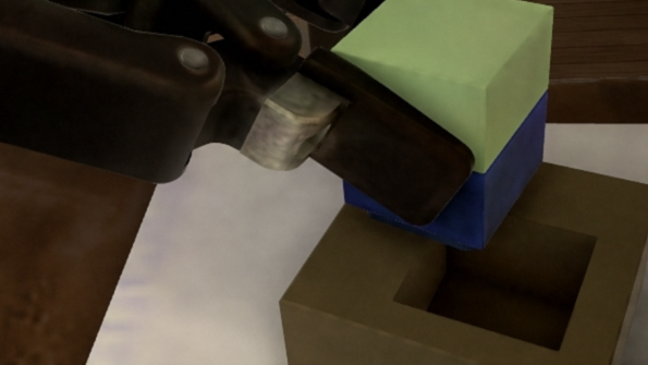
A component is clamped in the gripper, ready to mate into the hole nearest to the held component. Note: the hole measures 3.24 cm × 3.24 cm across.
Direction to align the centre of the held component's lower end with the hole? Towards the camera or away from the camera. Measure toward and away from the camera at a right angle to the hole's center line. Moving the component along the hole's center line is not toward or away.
towards
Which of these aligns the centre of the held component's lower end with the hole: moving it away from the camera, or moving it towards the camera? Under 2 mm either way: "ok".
towards
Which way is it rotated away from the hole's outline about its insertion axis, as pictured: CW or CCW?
CW
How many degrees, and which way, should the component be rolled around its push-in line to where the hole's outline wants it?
7° counterclockwise.
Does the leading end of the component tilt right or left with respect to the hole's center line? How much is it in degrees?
right, 1 degree
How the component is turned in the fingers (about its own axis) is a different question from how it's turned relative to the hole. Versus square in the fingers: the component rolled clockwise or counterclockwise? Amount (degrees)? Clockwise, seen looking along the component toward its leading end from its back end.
clockwise, 7 degrees
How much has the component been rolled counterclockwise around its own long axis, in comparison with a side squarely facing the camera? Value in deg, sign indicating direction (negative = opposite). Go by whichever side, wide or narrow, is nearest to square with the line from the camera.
-26
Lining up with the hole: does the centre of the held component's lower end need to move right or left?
right
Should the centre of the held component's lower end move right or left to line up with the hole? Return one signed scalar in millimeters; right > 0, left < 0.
+11.3
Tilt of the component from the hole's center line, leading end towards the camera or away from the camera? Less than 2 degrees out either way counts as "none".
none
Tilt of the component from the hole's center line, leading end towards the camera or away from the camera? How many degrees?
0 degrees
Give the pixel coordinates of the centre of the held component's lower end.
(444, 198)
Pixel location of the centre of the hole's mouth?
(497, 268)
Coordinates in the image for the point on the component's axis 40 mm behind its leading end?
(443, 40)
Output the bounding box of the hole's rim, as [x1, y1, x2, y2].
[391, 199, 598, 351]
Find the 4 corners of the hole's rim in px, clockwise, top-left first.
(447, 199), (598, 236), (558, 351), (391, 301)
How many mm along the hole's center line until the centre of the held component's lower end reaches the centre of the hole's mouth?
1.4 mm
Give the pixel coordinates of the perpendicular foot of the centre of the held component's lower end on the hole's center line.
(497, 263)
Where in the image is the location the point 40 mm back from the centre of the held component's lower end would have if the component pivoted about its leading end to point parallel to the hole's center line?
(445, 41)
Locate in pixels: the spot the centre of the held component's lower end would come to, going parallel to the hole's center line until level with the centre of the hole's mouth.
(444, 203)
